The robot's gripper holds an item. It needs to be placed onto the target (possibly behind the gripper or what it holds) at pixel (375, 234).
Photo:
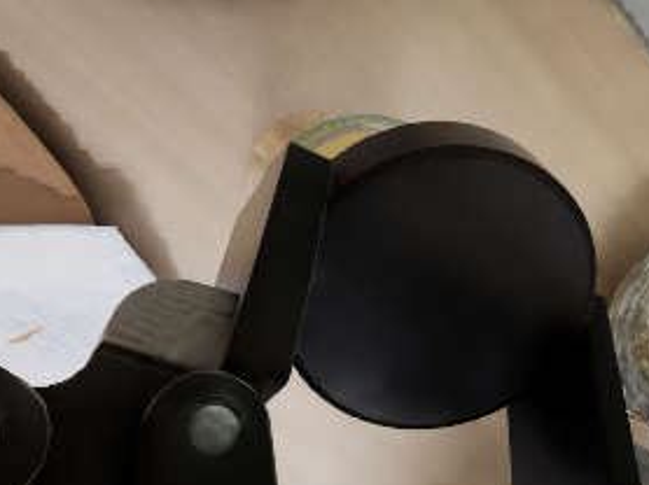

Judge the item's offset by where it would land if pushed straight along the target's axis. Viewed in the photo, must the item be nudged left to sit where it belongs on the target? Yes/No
Yes
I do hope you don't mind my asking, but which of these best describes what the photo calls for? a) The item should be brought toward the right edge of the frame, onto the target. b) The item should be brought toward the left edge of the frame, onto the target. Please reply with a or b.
b
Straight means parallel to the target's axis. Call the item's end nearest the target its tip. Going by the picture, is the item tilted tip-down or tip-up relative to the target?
tip-up
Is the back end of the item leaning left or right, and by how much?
Left, 4°
